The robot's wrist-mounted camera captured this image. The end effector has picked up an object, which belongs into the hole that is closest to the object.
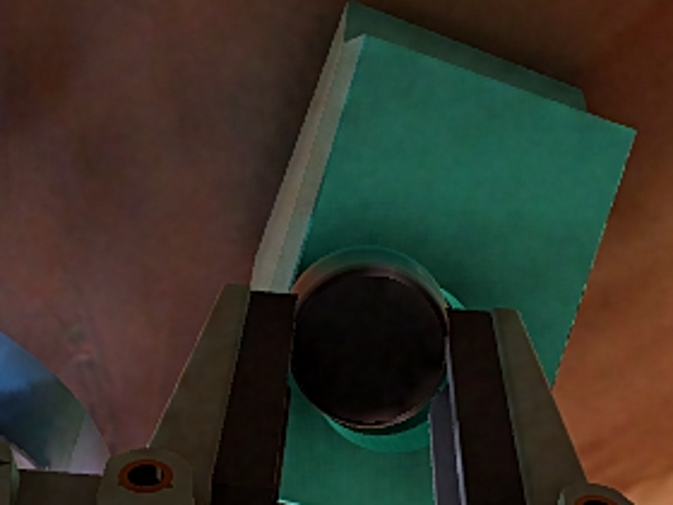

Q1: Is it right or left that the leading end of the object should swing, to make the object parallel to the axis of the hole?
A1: left
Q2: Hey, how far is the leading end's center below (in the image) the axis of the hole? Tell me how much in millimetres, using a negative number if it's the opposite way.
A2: -8.4
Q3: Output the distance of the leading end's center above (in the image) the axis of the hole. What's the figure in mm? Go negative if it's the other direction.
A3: +8.4
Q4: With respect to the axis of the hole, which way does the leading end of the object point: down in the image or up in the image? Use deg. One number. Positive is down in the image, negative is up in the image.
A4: +1
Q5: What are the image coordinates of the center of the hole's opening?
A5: (398, 366)
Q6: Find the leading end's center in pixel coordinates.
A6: (366, 329)
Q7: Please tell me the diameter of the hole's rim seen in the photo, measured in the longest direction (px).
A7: 178 px
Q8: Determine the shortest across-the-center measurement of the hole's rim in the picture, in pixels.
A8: 168 px
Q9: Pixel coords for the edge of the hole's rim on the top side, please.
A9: (398, 278)
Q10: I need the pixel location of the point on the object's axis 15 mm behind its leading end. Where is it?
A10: (369, 343)
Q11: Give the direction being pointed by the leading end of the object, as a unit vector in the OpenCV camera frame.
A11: [-0.05, -0.15, 0.99]
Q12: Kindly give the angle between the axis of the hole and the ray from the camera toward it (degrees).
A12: 18 deg
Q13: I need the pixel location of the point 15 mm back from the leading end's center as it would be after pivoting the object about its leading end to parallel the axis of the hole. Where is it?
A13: (386, 345)
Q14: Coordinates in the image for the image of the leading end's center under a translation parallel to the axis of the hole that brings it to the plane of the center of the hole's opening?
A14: (357, 322)
